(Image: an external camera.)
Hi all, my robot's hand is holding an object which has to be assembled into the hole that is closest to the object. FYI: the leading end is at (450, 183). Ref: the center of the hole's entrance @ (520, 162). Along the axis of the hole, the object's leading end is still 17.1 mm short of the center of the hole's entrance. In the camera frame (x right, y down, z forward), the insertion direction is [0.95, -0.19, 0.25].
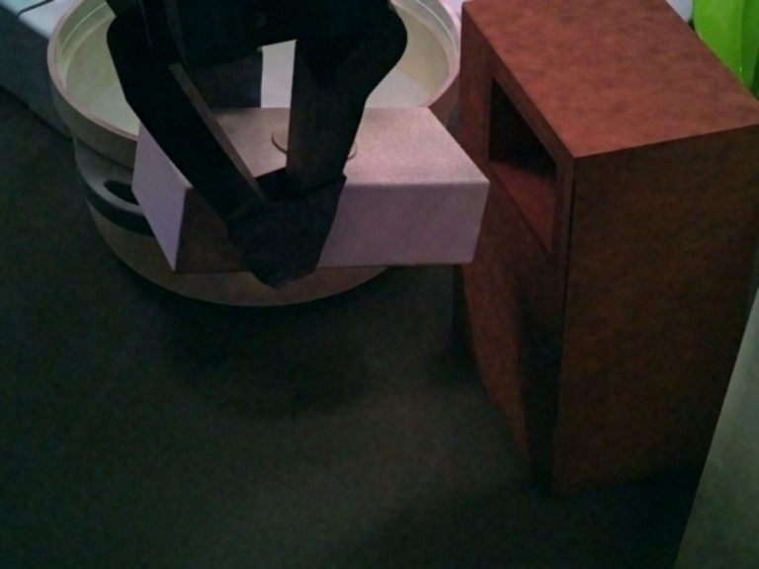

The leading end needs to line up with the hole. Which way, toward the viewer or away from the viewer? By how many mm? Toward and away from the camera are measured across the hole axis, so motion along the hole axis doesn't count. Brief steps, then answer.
Leading end at (450, 183), hole at (520, 162)
Gap along the axis ≈ 17.1 mm
Pushed straight in, it lands at (518, 171)
Its miss has a component of 4.2 px away from the viewer
Scale that way ≈ 1.39 px/mm
Offset = 4.2 / 1.39 = 3.0 mm
Answer: 3.0 mm toward

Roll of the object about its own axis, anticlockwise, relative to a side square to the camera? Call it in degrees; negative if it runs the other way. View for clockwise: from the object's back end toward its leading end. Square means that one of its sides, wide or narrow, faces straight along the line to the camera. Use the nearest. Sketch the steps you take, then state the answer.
Across its leading end, its midline runs from (441, 224) to (459, 142)
Square to the camera, that would run from (451, 230) to (449, 137)
So it's rolled about 29° clockwise
Answer: -29

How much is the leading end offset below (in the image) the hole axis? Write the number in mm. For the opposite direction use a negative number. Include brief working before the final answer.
Leading end at (450, 183), hole at (520, 162)
Gap along the axis ≈ 17.1 mm
Pushed straight in, it lands at (518, 171)
Its miss has a component of 8.6 px toward the bottom of the picture
Scale that way ≈ 4.21 px/mm
Offset = 8.6 / 4.21 = 2.0 mm
Answer: 2.0

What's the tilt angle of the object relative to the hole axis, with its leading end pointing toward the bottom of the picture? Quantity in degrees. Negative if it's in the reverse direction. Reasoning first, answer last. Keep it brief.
Leading end at (450, 183)
50 mm back along its center line: (250, 187)
If it were straight, that would be at (245, 221)
The difference has a component of 32.7 px toward the top of the picture
At about 4.4 px/mm, that's 32.7 / 4.4 = 7.4 mm
Its back end leans asin(7.4 / 50) = 9° that way, so its leading end points toward the bottom of the picture
Answer: 9

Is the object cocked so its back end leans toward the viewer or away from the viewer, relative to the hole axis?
toward

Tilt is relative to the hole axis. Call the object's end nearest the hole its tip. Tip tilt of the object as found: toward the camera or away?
As found, the tip is tilted 9° away from the camera.

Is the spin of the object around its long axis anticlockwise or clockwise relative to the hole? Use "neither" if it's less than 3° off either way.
anticlockwise

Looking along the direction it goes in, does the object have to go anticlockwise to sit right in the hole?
No

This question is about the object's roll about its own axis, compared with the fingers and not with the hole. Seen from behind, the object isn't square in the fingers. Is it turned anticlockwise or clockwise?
anticlockwise

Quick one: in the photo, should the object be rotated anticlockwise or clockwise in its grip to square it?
It should be rotated clockwise in its grip.

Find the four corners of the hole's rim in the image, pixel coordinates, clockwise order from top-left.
(491, 74), (557, 164), (550, 253), (488, 159)

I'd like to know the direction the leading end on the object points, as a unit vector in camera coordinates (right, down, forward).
[0.92, -0.04, 0.39]

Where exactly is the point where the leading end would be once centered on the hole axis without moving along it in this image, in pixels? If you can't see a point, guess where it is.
(452, 174)
